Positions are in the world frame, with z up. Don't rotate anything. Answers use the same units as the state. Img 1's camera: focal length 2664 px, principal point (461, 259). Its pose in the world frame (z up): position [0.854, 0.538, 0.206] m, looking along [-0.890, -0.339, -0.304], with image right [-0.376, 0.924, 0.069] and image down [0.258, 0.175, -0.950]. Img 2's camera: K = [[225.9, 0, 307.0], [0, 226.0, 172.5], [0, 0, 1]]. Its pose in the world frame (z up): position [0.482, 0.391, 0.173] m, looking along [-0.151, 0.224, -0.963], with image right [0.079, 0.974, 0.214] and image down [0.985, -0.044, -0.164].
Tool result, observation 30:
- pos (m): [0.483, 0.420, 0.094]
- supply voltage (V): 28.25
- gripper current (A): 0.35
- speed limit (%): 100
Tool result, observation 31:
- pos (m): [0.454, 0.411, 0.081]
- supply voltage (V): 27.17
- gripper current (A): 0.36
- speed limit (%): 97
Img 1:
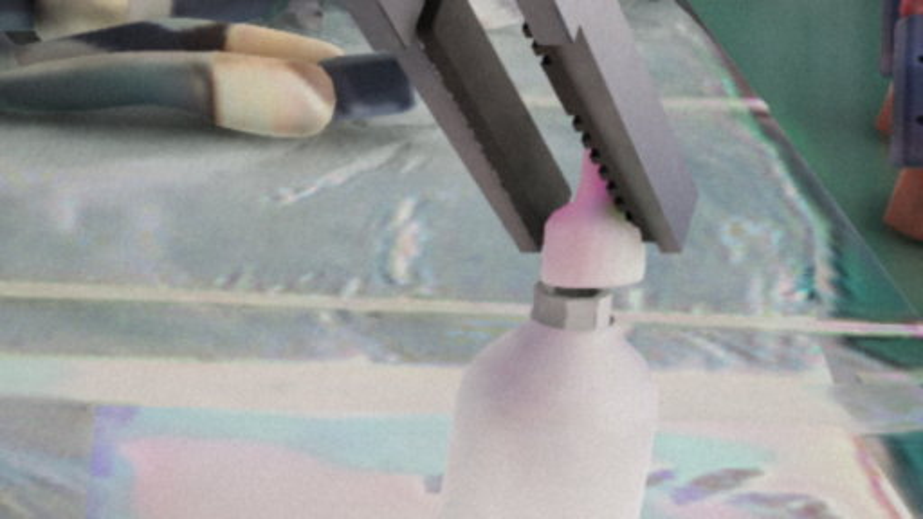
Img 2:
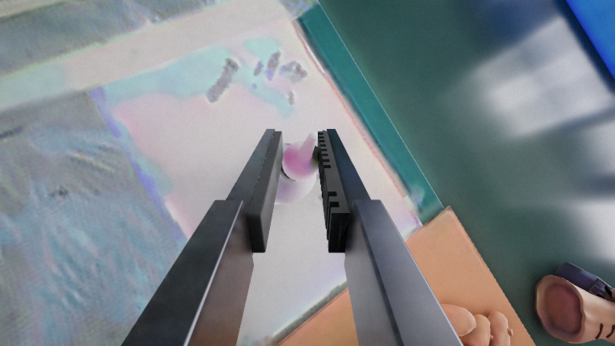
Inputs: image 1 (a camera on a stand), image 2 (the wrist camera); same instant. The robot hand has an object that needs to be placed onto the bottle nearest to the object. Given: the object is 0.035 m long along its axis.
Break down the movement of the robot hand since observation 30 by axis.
[-0.029, -0.009, -0.013]

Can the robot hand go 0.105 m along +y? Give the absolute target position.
[0.454, 0.516, 0.081]

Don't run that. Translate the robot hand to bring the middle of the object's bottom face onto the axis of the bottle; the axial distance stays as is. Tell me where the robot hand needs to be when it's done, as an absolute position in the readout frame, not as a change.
[0.455, 0.408, 0.081]
